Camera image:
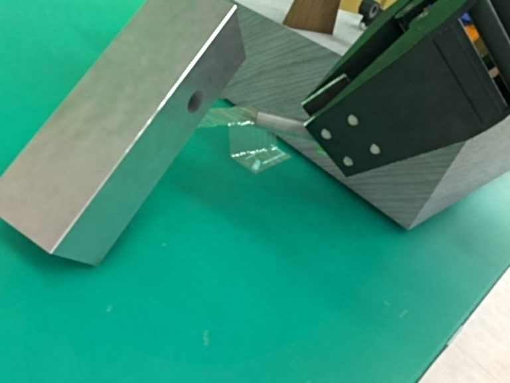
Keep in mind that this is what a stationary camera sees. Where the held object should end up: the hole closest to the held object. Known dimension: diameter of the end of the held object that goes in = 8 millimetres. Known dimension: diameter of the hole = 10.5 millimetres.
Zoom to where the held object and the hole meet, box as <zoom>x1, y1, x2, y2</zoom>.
<zoom>140, 10, 320, 190</zoom>
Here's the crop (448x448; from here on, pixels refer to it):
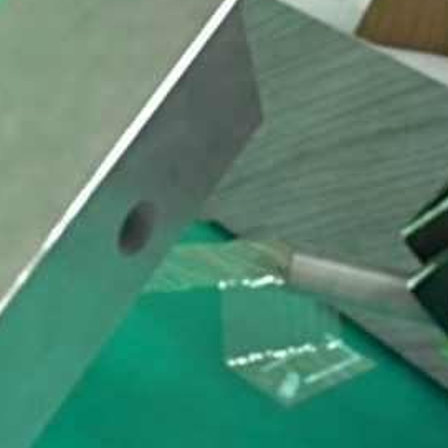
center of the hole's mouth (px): (137, 228)
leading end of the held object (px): (288, 267)
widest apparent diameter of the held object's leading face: 51 px
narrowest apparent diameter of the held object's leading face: 1 px
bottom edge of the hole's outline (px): (124, 257)
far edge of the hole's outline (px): (151, 234)
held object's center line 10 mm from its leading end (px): (349, 282)
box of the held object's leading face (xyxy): [282, 242, 294, 291]
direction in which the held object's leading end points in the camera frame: [-0.97, -0.23, -0.03]
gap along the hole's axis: 26.8 mm
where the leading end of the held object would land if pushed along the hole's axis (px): (151, 197)
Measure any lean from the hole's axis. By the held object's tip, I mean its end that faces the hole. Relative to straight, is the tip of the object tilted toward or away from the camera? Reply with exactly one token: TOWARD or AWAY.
TOWARD
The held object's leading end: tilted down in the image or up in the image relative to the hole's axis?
down
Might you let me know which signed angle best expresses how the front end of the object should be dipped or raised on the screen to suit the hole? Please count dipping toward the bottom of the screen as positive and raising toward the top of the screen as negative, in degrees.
-13.5°
